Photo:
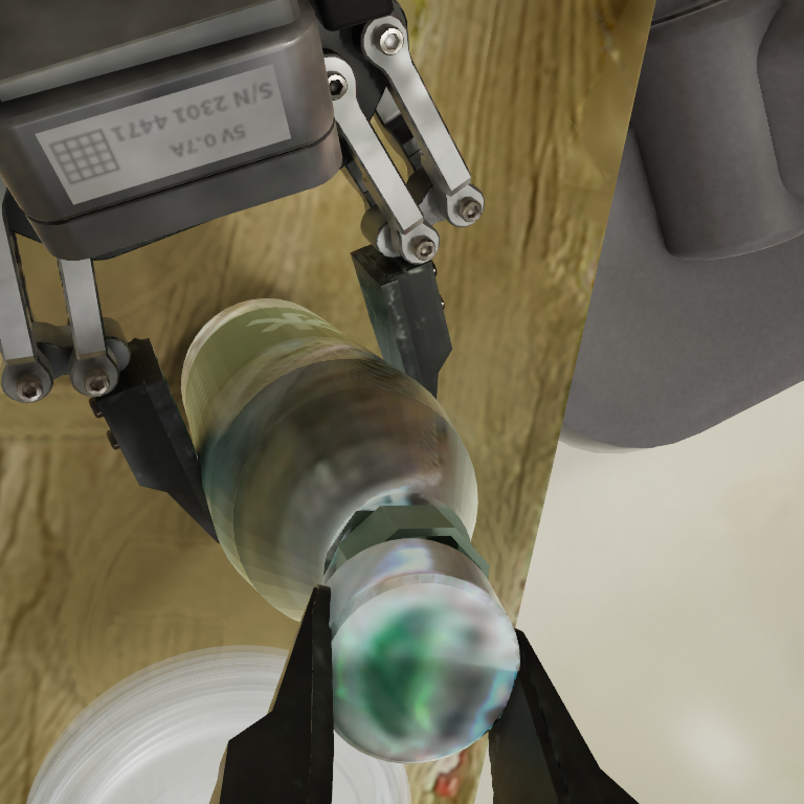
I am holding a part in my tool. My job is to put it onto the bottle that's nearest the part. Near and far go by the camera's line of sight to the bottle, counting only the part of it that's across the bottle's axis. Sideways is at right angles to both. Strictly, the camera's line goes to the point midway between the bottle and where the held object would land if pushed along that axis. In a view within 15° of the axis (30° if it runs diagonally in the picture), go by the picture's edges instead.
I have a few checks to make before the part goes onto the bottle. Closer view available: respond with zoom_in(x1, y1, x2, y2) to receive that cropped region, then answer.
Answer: zoom_in(220, 430, 570, 780)
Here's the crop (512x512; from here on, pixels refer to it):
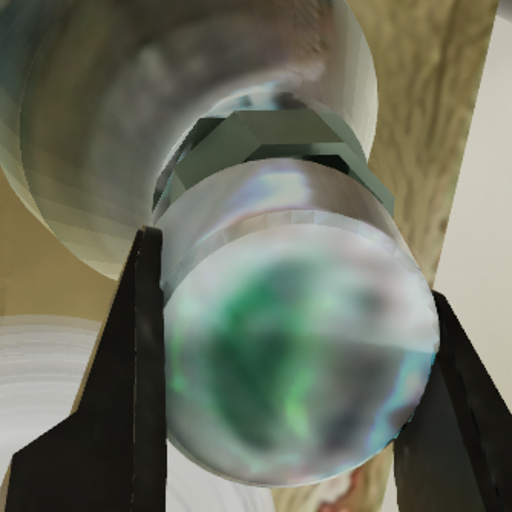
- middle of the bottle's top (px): [294, 242]
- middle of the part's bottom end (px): [271, 287]
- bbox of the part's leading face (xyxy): [133, 156, 405, 412]
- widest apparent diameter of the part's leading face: 278 px
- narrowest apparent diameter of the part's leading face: 250 px
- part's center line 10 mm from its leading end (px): [286, 335]
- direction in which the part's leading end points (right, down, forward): [-0.15, -0.25, 0.96]
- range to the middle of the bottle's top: 15.3 cm
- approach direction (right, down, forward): [-0.29, -0.24, 0.93]
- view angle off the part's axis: 30 deg
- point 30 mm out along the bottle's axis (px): [395, 384]
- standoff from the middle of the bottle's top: 5.5 mm
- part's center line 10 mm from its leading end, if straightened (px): [301, 333]
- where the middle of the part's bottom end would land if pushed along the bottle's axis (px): [257, 264]
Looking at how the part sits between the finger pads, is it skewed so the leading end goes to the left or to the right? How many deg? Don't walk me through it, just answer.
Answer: 0 deg
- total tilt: 8 deg
